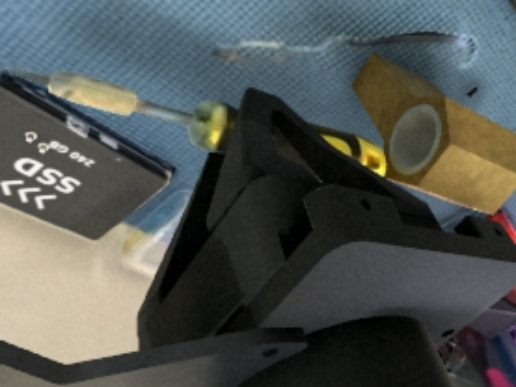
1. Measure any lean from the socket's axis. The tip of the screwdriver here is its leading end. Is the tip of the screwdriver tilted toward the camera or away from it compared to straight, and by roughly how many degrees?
Away from the camera, 6.1°

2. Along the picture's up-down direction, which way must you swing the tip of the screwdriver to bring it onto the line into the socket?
Downward

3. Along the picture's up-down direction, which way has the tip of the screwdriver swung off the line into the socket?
Upward

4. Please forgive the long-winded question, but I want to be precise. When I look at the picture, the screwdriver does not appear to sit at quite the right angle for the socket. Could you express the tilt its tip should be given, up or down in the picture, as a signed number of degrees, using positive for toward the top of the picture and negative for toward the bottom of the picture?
-4.4°

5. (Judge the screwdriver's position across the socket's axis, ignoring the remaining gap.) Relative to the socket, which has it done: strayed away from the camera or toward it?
away

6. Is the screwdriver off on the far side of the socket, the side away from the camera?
Yes

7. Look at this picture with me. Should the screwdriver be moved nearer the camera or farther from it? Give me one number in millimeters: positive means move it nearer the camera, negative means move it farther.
+13.0 mm

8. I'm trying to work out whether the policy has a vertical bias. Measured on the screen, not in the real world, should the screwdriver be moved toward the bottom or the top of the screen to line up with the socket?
Top

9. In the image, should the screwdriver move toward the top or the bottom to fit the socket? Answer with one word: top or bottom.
top
